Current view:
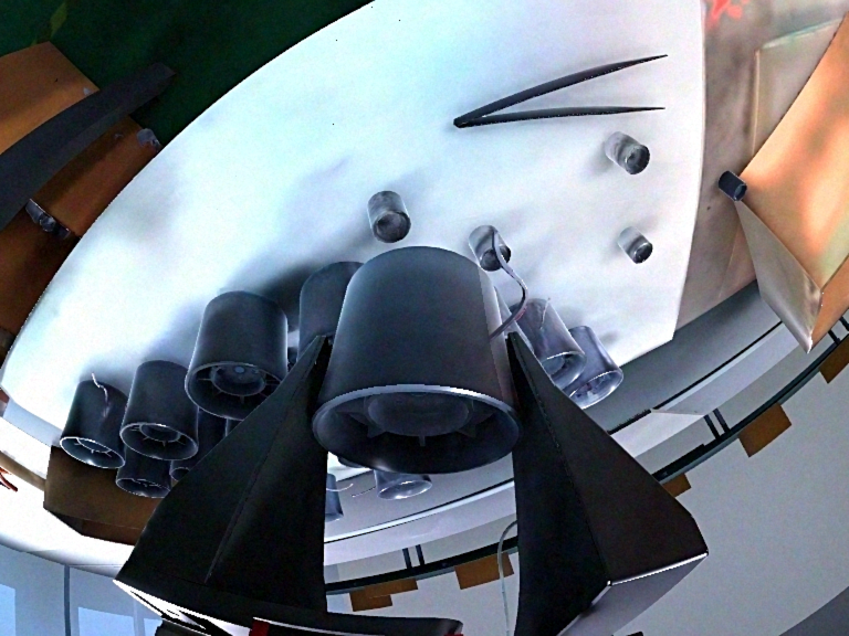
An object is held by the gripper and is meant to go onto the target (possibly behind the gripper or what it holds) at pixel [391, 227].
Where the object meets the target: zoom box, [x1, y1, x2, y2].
[270, 140, 680, 550]
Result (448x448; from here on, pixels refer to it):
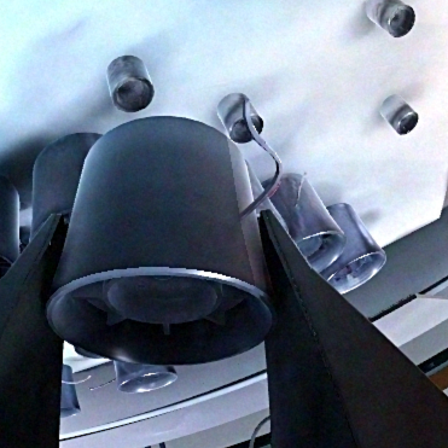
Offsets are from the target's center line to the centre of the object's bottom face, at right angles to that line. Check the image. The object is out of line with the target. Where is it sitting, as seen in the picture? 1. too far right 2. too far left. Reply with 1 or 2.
1
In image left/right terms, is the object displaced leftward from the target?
No
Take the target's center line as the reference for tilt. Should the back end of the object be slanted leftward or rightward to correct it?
It should be slanted rightward.
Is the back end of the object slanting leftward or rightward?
It slants leftward.
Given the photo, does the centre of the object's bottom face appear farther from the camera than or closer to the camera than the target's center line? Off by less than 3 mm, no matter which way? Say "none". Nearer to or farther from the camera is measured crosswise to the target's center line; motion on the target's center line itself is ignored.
none
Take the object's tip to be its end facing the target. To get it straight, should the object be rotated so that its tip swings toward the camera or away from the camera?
Toward the camera
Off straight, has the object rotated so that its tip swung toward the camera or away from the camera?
Away from the camera
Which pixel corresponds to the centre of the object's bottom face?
(165, 181)
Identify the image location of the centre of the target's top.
(133, 95)
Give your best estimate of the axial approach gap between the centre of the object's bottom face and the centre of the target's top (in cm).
4.99 cm
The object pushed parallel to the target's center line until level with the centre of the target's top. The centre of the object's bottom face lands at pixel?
(137, 95)
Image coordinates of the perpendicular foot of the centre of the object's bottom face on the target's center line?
(159, 182)
